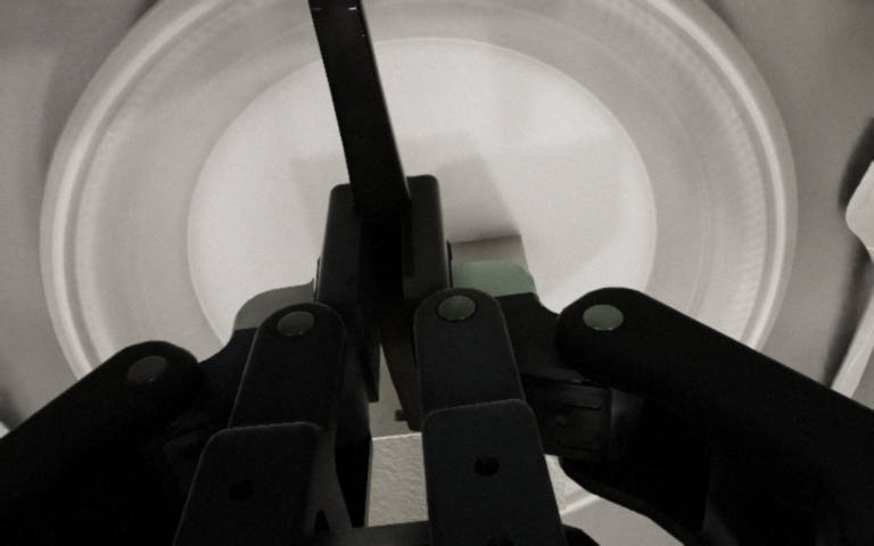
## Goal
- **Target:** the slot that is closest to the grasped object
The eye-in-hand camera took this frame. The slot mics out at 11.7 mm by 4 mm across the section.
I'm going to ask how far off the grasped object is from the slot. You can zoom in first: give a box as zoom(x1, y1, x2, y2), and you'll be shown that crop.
zoom(340, 290, 560, 510)
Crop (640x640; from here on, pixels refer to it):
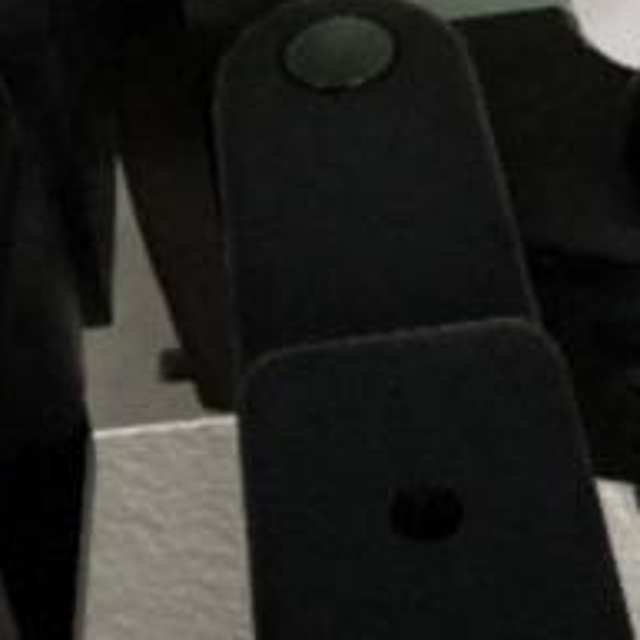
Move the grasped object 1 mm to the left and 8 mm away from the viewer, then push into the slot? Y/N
No. Tilt the grasped object's tail end 8° away from the viewer, pivoting on its leading end. Turn it 10° anticlockwise, as seen from its tail end. Then make that move, and slide it straight in.
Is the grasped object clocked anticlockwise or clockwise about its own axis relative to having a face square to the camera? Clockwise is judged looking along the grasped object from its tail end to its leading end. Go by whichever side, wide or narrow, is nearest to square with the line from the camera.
Clockwise
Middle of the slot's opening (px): [227, 360]
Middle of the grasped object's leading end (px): [251, 409]
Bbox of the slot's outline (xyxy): [157, 334, 297, 385]
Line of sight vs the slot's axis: 45°
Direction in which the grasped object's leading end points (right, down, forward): [0.12, 0.72, 0.69]
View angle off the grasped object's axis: 35°
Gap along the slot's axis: 2 mm
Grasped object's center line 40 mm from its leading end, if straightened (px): [171, 11]
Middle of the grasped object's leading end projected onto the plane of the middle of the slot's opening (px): [256, 429]
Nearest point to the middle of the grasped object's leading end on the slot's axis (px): [223, 340]
